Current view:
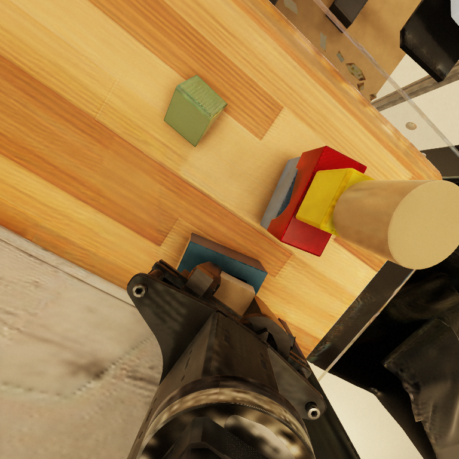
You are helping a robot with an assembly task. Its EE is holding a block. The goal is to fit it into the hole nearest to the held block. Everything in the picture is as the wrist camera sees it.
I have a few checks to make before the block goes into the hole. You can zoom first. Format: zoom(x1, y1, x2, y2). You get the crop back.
zoom(180, 240, 280, 340)
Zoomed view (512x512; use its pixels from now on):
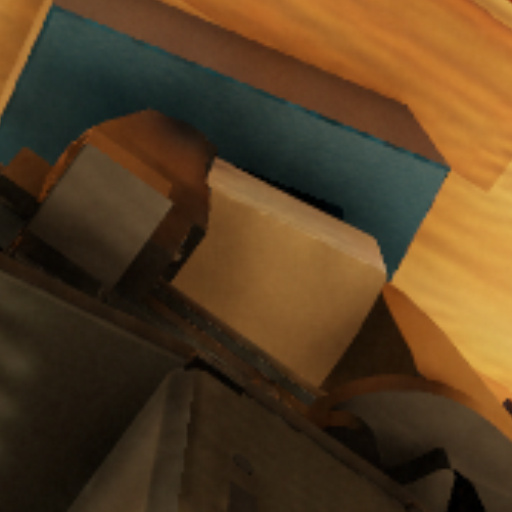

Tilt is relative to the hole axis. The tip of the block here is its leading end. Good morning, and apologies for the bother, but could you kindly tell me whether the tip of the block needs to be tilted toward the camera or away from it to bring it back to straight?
Toward

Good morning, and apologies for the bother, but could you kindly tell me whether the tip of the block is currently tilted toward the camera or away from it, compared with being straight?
Away

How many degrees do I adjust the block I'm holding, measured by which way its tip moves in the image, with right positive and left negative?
-6°

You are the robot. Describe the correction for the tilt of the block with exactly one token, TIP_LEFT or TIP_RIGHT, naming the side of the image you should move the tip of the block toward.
TIP_LEFT

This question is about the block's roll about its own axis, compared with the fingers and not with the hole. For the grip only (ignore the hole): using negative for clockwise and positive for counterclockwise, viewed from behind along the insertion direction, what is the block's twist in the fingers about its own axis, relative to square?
8°

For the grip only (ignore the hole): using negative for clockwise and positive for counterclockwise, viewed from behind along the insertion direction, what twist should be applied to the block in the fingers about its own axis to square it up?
-8°

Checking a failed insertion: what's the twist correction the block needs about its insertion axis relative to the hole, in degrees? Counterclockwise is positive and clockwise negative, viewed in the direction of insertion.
2°

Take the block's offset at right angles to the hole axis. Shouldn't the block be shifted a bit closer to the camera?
Yes

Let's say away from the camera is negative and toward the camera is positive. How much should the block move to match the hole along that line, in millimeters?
+1.1 mm

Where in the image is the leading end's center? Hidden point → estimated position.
[244, 281]

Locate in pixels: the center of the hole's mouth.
[210, 261]

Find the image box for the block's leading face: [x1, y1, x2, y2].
[110, 148, 380, 411]

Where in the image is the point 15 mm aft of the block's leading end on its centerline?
[243, 324]

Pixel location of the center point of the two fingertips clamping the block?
[257, 262]

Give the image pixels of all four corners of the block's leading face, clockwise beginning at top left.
[201, 148], [380, 240], [287, 411], [110, 322]

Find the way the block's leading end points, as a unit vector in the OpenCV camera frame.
[0.01, -0.07, 1.00]

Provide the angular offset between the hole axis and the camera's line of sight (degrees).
30°

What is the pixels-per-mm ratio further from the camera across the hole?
5.9

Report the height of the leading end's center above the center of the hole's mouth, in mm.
5.5 mm

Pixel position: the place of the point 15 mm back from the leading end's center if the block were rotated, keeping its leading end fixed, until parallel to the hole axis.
[257, 340]

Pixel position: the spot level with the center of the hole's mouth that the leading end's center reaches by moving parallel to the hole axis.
[240, 262]
